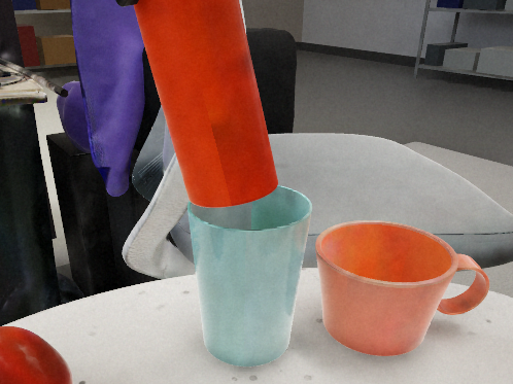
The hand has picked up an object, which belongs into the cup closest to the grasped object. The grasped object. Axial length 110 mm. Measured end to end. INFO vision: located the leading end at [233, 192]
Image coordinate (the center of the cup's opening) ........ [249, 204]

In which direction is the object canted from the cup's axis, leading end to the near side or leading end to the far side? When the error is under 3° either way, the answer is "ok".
Near side
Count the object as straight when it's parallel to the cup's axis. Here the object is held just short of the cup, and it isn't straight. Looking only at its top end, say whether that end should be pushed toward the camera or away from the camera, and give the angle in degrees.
Toward the camera, 4°
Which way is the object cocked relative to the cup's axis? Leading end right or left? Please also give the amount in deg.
Right, 10°
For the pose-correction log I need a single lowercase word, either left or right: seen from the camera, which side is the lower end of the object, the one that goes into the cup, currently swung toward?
right
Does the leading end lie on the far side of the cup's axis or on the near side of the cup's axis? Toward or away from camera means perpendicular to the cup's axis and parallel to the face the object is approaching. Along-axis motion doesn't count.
Near side
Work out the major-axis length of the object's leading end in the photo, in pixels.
91 px
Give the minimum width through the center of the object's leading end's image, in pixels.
27 px
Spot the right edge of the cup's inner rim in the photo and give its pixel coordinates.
[310, 204]
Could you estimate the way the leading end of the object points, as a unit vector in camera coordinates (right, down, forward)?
[0.18, 0.90, 0.39]
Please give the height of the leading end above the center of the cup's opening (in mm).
6.2 mm
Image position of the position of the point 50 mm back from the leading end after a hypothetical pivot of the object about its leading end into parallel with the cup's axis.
[233, 49]
